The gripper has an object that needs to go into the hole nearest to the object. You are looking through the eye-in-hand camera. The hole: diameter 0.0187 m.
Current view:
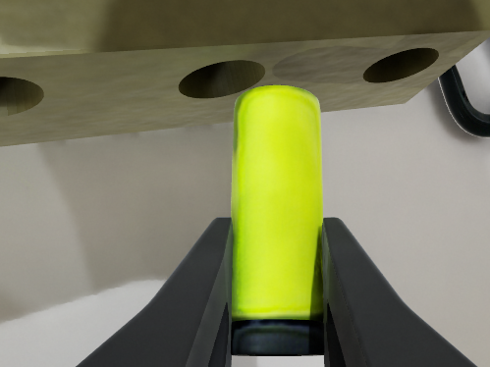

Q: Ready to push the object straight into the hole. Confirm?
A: No. Swing the object's back end 13° to the right and 3° further from the camera, pivoting on its leading end. Move the object 10.0 mm to the left and 4.1 mm further from the camera. Then slide it straight in.

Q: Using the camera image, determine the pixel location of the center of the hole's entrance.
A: (222, 80)

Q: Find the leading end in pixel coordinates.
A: (277, 100)

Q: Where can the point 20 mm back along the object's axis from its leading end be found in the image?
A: (277, 197)

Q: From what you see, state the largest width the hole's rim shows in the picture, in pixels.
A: 89

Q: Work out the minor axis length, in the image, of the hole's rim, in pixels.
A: 34

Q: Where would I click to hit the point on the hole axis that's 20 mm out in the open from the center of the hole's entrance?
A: (242, 170)

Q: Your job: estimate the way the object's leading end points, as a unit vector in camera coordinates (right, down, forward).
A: [0.00, -0.93, 0.36]

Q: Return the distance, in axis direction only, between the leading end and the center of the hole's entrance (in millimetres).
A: 8.6

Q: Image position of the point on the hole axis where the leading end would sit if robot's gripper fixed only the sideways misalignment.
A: (230, 118)

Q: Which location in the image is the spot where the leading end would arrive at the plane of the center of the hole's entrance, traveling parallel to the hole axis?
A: (267, 61)
